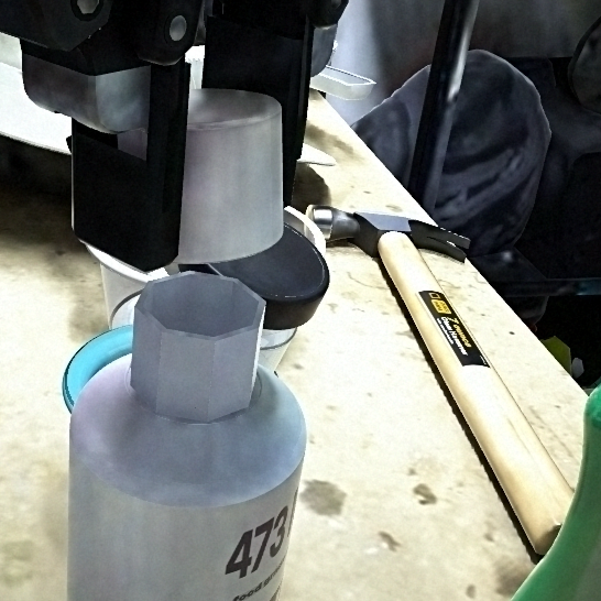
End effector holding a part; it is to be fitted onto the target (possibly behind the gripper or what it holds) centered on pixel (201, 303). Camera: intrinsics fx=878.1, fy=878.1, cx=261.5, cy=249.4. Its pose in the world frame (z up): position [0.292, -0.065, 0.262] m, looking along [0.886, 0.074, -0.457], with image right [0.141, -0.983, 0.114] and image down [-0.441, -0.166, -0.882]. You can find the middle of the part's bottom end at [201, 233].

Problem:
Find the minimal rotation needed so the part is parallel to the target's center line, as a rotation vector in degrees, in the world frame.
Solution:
[9, -5, 0]
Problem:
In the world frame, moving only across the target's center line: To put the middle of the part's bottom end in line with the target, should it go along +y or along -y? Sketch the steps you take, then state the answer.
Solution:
Move right ≈ 1.5 mm, along [0.16, -0.99, 0.00]
Move farther from the camera ≈ -1.6 mm, along [0.99, 0.16, 0.00]
y: 1.5 × -0.99 + -1.6 × 0.16 = -1.7 mm
Answer: -y
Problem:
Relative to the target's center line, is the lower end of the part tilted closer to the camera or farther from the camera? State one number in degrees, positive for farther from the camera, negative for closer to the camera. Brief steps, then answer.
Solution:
If it were straight, the part would be seen about 63° from end-on
It's seen about 70° from end-on
Its top leans 70 - 63 = 7° farther from the camera, so its lower end points closer to the camera
Answer: -7
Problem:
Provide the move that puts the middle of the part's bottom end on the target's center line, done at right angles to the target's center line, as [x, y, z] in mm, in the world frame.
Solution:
[-1.3, -1.7, 0.0]
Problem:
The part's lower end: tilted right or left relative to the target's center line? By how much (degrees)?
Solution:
right, 8°
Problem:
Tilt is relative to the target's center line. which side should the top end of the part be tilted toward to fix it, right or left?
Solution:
right
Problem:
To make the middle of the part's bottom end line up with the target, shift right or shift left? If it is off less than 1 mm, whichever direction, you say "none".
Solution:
right
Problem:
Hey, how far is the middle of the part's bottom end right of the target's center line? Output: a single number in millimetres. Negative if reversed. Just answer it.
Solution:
-1.5
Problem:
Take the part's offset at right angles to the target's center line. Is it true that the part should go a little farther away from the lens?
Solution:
No
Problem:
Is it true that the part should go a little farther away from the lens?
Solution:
No
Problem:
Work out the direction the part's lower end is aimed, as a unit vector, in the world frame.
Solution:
[-0.08, -0.15, -0.99]
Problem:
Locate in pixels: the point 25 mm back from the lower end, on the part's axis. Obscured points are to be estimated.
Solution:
[194, 107]
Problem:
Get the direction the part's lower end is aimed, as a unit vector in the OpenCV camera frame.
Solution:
[0.02, 0.93, 0.36]
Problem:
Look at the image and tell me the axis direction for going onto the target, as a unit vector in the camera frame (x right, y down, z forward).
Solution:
[-0.11, 0.88, 0.46]
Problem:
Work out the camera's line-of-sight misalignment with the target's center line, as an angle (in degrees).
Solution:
59°
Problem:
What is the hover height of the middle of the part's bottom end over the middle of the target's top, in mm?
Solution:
14.9 mm
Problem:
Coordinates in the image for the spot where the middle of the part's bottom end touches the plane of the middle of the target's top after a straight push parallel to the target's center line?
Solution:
[195, 298]
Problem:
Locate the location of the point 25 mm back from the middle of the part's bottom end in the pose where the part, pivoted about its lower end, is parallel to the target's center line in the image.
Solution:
[212, 112]
